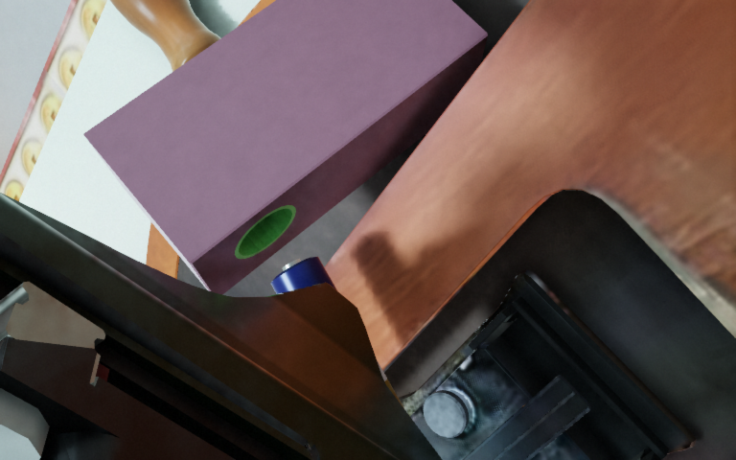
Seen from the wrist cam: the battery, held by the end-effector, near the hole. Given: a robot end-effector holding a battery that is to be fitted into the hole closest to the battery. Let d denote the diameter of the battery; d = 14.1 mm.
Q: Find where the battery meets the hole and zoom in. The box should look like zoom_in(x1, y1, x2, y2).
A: zoom_in(210, 190, 330, 310)
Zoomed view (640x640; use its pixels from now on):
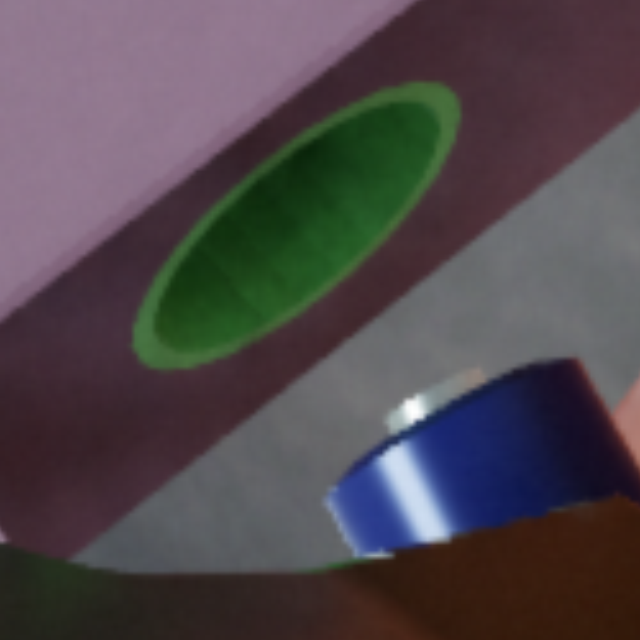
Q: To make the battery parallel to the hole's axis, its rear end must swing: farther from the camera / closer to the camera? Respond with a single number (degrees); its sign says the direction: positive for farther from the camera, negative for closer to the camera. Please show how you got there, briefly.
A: If it were straight, the battery would be seen about 73° from end-on
It's seen about 84° from end-on
Its rear end leans 84 - 73 = 11° farther from the camera, so its leading end points closer to the camera
Final answer: -11
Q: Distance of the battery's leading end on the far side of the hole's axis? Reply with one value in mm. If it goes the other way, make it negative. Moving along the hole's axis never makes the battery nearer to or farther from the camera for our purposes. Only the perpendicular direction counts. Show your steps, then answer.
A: Leading end at (432, 394), hole at (299, 228)
Gap along the axis ≈ 7.9 mm
Pushed straight in, it lands at (332, 279)
Its miss has a component of 60.7 px farther from the camera
Scale that way ≈ 6.94 px/mm
Offset = 60.7 / 6.94 = 8.7 mm
Final answer: 8.7
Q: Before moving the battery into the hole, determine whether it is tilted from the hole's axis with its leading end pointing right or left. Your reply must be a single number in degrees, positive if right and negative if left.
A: 12
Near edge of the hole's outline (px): (257, 179)
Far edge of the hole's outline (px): (338, 273)
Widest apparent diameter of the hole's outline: 361 px
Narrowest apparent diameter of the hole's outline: 124 px
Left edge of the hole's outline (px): (161, 346)
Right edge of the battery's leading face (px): (538, 334)
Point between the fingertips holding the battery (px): (427, 595)
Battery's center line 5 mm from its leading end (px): (482, 482)
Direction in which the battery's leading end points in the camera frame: [-0.50, -0.86, 0.09]
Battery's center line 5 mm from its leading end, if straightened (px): (496, 468)
